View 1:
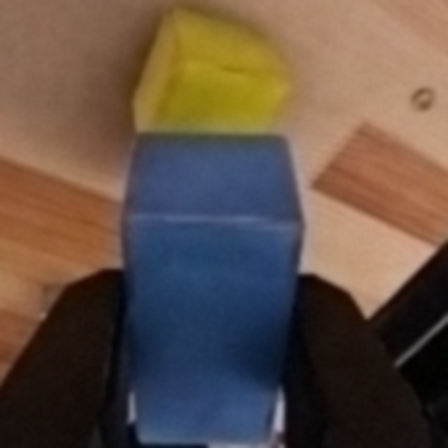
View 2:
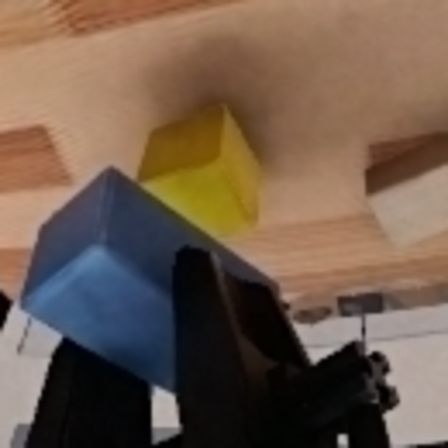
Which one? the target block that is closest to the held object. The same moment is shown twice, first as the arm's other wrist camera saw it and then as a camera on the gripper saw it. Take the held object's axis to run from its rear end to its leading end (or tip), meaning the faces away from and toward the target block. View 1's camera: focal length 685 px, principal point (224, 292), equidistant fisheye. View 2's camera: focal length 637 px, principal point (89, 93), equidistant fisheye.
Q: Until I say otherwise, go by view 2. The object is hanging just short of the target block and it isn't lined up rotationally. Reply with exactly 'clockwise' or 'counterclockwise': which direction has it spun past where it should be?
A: counterclockwise

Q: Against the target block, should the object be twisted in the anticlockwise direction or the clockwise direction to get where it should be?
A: clockwise

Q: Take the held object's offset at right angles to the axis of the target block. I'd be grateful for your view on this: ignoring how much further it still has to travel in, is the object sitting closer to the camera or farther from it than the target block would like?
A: closer

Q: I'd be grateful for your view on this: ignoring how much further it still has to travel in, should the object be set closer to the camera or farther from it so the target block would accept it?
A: farther

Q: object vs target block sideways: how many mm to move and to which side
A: 6 mm, right

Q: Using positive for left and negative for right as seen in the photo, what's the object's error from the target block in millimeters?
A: +6 mm

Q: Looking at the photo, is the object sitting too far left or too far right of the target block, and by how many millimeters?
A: Too far left, 6 mm

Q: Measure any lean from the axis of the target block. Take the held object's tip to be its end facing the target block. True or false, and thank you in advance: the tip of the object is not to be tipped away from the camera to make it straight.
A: True

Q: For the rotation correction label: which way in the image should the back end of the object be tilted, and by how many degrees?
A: Left, 8°
